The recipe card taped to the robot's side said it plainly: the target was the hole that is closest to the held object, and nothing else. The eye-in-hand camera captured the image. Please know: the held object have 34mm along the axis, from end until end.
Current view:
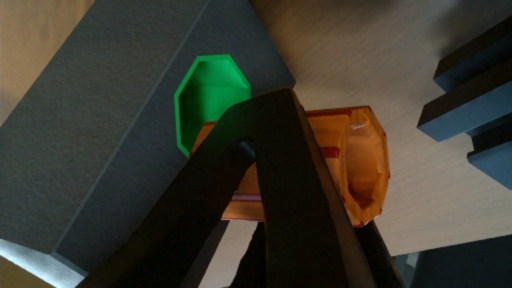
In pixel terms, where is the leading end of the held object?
[223, 167]
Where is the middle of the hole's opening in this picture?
[216, 113]
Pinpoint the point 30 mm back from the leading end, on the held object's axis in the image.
[346, 165]
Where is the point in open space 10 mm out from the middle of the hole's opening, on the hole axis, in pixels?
[252, 115]
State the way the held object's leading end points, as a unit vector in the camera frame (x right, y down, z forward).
[-0.80, 0.04, 0.60]
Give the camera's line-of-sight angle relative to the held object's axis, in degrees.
50°
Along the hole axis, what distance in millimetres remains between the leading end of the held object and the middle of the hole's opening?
3.9 mm
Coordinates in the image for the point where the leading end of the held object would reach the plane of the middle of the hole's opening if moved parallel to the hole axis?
[209, 165]
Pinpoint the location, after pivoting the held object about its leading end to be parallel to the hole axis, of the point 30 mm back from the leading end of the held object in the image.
[346, 183]
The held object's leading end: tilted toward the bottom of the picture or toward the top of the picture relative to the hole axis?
down
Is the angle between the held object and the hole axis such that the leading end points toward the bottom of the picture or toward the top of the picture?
down
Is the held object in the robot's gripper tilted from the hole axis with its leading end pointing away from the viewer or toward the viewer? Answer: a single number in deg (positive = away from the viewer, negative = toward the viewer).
+1
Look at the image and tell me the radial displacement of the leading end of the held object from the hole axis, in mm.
11.7 mm
